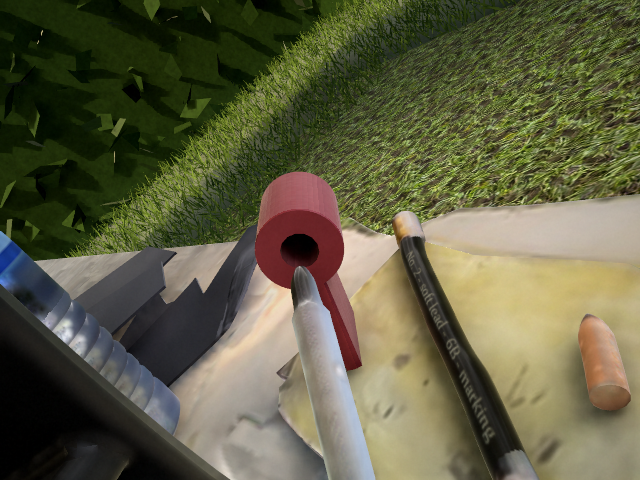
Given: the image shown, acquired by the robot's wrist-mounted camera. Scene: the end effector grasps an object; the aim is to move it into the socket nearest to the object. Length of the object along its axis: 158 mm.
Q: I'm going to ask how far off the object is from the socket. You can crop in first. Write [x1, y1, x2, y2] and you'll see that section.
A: [220, 180, 380, 340]
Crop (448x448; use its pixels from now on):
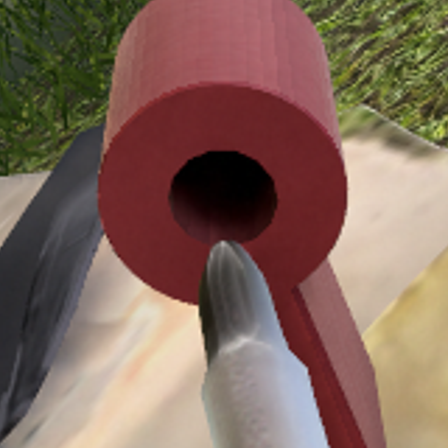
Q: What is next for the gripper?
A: Swing the object's back end 7° left and 6° to the near side, pivoting on its leading end. Move the object 3 mm to the far side. Then guide it straight in.
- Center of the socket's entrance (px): (222, 199)
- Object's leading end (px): (225, 252)
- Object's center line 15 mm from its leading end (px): (244, 336)
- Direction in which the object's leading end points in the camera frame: [-0.15, -0.50, 0.85]
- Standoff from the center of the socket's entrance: 19 mm
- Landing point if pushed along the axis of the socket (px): (224, 178)
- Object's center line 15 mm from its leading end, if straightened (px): (226, 322)
